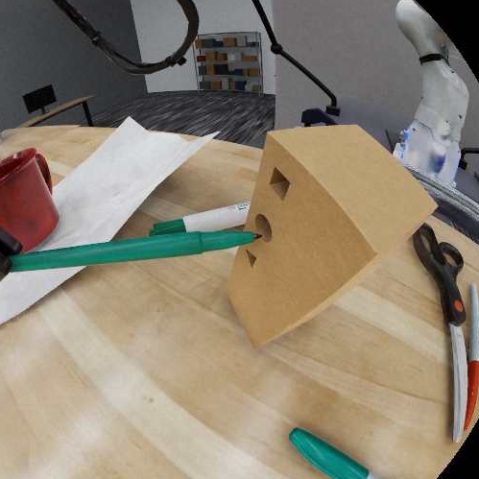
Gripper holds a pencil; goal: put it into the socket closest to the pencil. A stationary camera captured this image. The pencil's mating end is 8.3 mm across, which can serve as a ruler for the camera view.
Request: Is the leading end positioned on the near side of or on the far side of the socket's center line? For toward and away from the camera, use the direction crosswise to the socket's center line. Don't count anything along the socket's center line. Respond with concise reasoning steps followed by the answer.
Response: Leading end at (261, 236), socket at (263, 228)
Gap along the axis ≈ 0.2 mm
Pushed straight in, it lands at (262, 235)
Its miss has a component of 3.3 px to the far side
Scale that way ≈ 1.39 px/mm
Offset = 3.3 / 1.39 = 2.4 mm
So: far side
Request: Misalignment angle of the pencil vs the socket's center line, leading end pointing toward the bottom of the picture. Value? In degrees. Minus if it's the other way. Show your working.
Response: Leading end at (261, 236)
50 mm back along its center line: (123, 251)
If it were straight, that would be at (119, 286)
The difference has a component of 34.2 px toward the top of the picture
At about 2.95 px/mm, that's 34.2 / 2.95 = 11.6 mm
Its back end leans asin(11.6 / 50) = 13° that way, so its leading end points toward the bottom of the picture
So: 13
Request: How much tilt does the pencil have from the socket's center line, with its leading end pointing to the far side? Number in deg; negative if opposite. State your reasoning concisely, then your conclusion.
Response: If it were straight, the pencil would be seen about 62° from end-on
It's seen about 79° from end-on
Its back end leans 79 - 62 = 17° to the far side, so its leading end points to the near side
So: -17
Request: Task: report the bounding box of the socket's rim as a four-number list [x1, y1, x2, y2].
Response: [255, 213, 271, 242]
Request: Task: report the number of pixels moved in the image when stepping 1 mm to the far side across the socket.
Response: 1.4
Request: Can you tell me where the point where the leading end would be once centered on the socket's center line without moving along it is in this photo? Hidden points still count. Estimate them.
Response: (262, 228)
